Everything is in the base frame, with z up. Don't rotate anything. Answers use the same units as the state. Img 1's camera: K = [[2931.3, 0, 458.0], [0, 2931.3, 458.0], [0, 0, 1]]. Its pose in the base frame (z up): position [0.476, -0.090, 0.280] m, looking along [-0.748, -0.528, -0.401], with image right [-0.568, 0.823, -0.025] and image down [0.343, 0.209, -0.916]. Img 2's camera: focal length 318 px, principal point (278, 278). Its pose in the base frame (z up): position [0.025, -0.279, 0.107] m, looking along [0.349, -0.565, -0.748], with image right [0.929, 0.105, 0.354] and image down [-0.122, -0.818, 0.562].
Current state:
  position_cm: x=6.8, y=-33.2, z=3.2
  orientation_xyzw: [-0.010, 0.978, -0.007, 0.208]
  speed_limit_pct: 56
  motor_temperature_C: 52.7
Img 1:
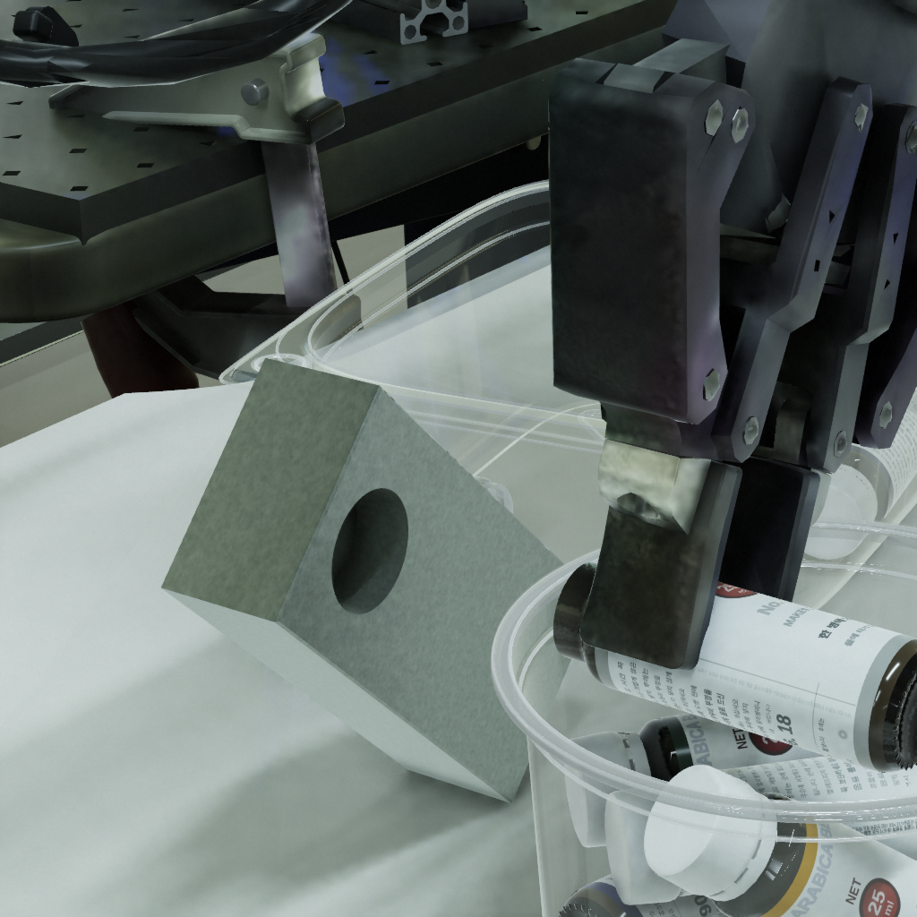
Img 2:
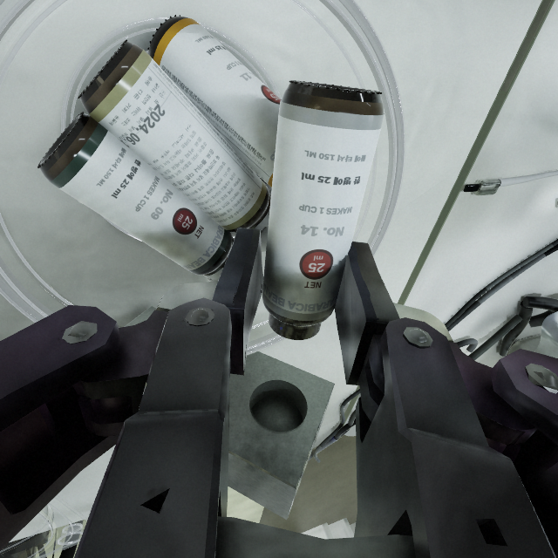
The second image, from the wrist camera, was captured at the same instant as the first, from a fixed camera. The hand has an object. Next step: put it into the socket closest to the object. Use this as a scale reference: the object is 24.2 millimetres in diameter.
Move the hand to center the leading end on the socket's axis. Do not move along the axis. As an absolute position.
x=6.8, y=-33.2, z=3.2
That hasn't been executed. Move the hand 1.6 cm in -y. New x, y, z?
x=6.8, y=-34.8, z=3.2
